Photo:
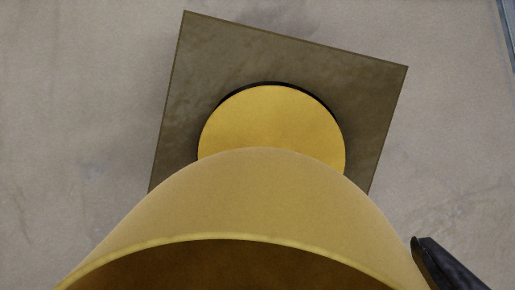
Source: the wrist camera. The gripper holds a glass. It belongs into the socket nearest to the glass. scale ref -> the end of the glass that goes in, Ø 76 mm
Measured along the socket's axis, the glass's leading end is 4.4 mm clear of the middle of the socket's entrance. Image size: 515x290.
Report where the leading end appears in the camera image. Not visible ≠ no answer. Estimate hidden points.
[271, 158]
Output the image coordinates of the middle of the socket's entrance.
[270, 156]
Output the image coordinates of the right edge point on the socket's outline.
[346, 158]
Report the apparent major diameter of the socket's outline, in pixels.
150 px
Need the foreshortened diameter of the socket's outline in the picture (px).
145 px
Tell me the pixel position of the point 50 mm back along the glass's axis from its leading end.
[268, 194]
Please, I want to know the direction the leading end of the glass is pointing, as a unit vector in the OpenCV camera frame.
[0.05, -0.27, 0.96]
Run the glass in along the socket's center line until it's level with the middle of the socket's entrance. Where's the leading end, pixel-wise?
[271, 156]
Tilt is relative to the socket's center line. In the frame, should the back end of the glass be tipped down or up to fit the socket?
up
